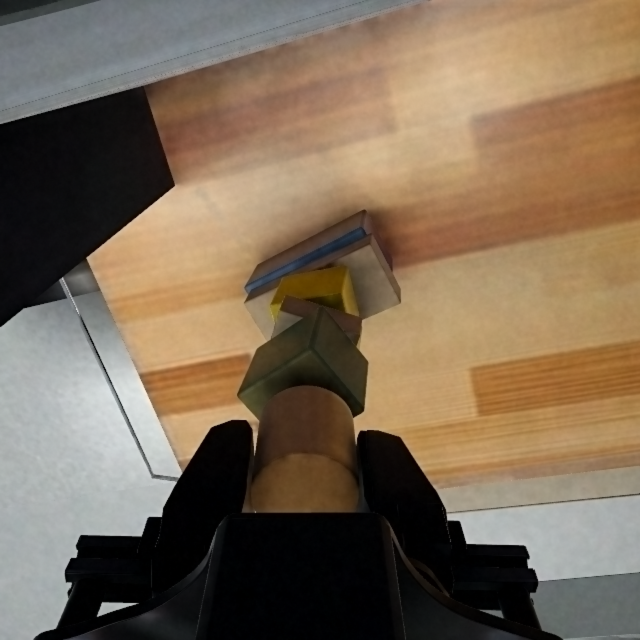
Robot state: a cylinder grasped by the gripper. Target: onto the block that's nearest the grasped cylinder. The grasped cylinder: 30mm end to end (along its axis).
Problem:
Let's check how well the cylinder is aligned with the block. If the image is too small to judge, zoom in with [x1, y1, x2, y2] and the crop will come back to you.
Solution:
[200, 280, 460, 540]
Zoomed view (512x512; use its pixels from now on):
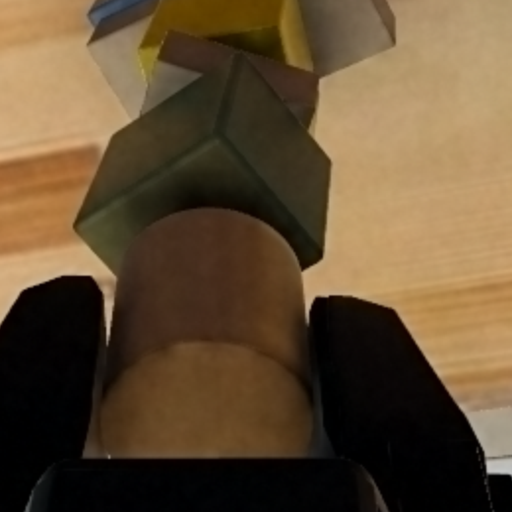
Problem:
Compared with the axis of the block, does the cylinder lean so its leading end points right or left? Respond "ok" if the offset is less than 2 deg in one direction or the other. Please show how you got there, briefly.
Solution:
Leading end at (209, 284)
30 mm back along its center line: (207, 423)
If it were straight, that would be at (178, 420)
The difference has a component of 28.3 px right
At about 7.78 px/mm, that's 28.3 / 7.78 = 3.6 mm
Its rear end leans asin(3.6 / 30) = 7° that way, so its leading end points left
Answer: left
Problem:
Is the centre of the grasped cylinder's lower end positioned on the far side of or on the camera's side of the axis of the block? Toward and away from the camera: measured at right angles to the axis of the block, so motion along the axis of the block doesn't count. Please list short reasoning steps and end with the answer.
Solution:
Leading end at (209, 284), block at (196, 244)
Gap along the axis ≈ 7.0 mm
Pushed straight on, it lands at (215, 258)
Its miss has a component of 8.4 px away from the camera
Scale that way ≈ 5.35 px/mm
Offset = 8.4 / 5.35 = 1.6 mm
Answer: far side
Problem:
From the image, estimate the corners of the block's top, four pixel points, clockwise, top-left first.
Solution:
(67, 228), (218, 132), (327, 261), (176, 347)
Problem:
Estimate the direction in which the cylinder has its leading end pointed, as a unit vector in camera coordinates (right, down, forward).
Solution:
[-0.01, -0.45, 0.89]
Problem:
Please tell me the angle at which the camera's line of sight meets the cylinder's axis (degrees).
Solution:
36 deg
